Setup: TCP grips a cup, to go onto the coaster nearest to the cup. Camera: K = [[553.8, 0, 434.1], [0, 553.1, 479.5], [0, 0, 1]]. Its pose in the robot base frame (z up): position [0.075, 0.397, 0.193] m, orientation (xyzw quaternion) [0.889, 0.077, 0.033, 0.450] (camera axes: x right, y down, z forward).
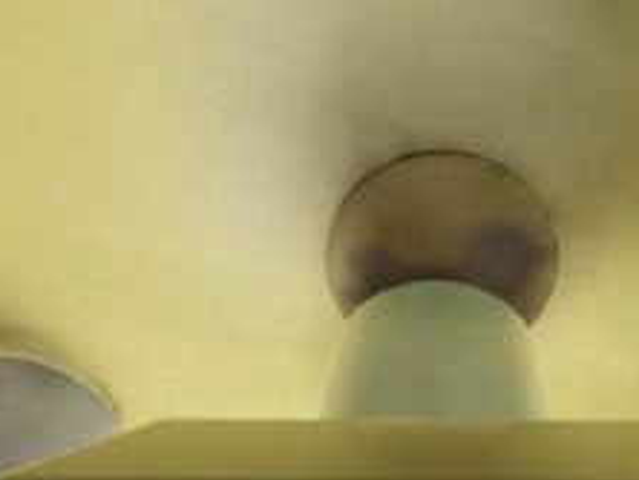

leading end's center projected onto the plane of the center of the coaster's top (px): [435, 328]

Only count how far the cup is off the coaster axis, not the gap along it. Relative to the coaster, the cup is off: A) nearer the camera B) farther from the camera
B

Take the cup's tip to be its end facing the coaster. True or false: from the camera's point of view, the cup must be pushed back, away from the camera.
False

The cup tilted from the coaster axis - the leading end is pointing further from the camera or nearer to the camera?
further

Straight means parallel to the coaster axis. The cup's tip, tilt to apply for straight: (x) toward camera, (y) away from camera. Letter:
x
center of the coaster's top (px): [441, 278]
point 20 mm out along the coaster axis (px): [441, 310]
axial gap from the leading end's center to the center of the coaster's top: 26.5 mm

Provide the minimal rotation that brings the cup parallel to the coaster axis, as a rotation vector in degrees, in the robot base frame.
[4, 1, 0]
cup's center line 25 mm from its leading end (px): [434, 415]

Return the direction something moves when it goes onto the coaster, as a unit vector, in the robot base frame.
[0.00, 0.00, -1.00]

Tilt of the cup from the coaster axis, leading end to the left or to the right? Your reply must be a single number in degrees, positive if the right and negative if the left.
0.1
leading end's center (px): [435, 372]
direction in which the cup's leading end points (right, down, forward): [0.01, -0.76, 0.65]
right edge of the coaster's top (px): [558, 279]
